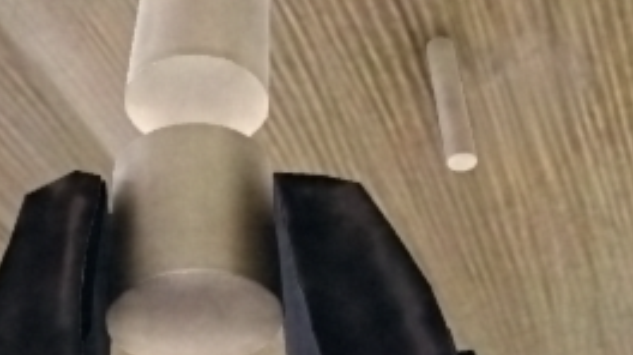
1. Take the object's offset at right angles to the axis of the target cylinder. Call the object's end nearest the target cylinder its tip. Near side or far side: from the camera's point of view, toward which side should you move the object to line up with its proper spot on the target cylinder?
Far side
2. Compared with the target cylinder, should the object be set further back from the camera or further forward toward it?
Further back
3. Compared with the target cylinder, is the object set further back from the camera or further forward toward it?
Further forward
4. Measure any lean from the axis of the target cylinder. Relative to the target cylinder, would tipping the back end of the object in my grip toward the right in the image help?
No
